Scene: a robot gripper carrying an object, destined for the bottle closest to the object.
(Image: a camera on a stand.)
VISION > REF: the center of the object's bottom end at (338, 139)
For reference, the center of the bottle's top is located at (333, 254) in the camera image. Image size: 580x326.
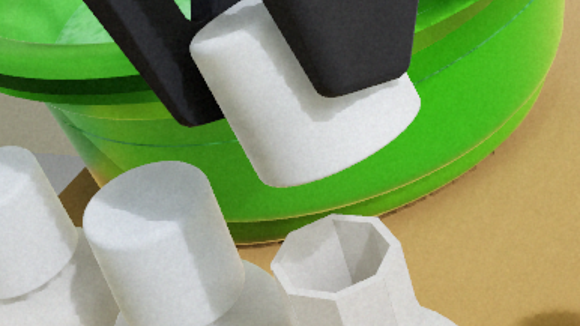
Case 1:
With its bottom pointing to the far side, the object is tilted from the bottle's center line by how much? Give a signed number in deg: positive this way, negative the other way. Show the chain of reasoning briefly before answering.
If it were straight, the object would be seen about 57° from end-on
It's seen about 71° from end-on
Its back end leans 71 - 57 = 14° to the far side, so its bottom points to the near side
Final answer: -14

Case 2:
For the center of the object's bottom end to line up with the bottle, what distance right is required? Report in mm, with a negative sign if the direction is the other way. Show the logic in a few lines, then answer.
Bottom at (338, 139), bottle at (333, 254)
Gap along the axis ≈ 19.4 mm
Pushed straight on, it lands at (368, 241)
Its miss has a component of 37.9 px right
Scale that way ≈ 6.63 px/mm
Offset = 37.9 / 6.63 = 5.7 mm
Final answer: -5.7

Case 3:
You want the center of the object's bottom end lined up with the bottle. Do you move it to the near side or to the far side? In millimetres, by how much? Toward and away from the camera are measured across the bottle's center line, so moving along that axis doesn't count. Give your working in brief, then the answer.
Bottom at (338, 139), bottle at (333, 254)
Gap along the axis ≈ 19.4 mm
Pushed straight on, it lands at (368, 241)
Its miss has a component of 3.9 px to the far side
Scale that way ≈ 4.21 px/mm
Offset = 3.9 / 4.21 = 0.9 mm
Final answer: 0.9 mm to the near side

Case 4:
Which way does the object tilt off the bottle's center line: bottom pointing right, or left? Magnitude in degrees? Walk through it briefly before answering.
Bottom at (338, 139)
20 mm back along its center line: (273, 19)
If it were straight, that would be at (302, 19)
The difference has a component of 28.3 px left
At about 7.47 px/mm, that's 28.3 / 7.47 = 3.8 mm
Its back end leans asin(3.8 / 20) = 11° that way, so its bottom points right
Final answer: 11° right

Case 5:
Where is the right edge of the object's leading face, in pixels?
(420, 98)

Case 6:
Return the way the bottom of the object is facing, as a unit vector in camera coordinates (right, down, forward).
[0.51, 0.84, 0.20]
